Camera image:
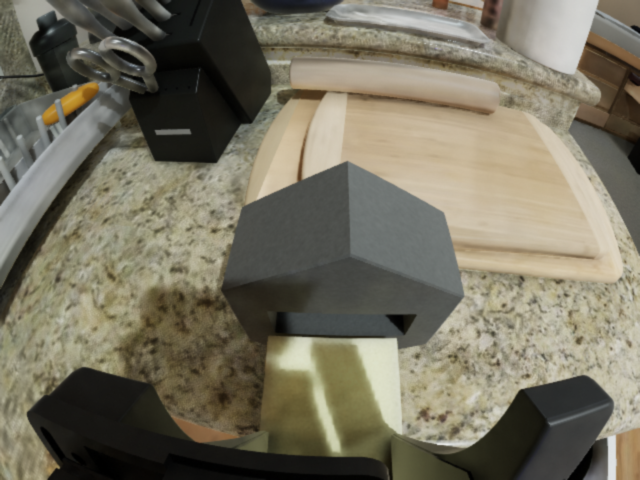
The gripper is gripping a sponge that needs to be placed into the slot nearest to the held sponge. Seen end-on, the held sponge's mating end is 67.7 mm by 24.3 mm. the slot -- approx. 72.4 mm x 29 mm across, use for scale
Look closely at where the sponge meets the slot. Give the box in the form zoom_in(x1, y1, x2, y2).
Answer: zoom_in(160, 180, 460, 480)
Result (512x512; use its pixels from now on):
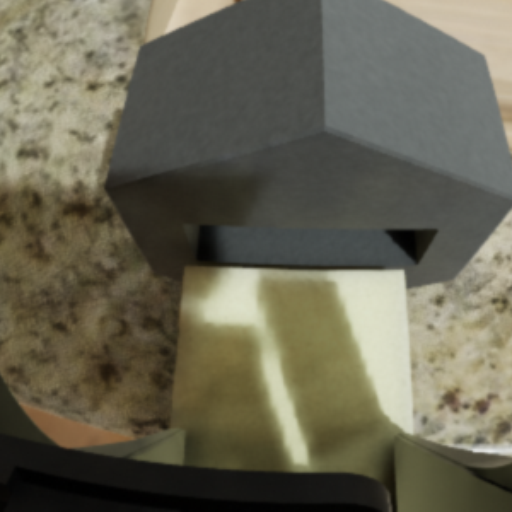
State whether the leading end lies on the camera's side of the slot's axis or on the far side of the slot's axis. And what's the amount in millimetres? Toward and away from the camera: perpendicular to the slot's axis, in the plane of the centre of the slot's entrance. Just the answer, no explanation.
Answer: far side, 16 mm
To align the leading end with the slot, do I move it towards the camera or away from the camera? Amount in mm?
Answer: towards, 16 mm
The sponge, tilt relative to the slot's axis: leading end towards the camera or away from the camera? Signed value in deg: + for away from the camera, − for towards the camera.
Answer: 0
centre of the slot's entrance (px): (309, 248)
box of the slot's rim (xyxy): [182, 223, 439, 265]
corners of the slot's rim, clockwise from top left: (182, 223), (439, 229), (417, 265), (195, 260)
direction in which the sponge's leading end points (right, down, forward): [0.04, -0.79, 0.61]
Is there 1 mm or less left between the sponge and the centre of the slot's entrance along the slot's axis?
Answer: no
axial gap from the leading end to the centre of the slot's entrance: 5 mm
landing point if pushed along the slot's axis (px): (294, 266)
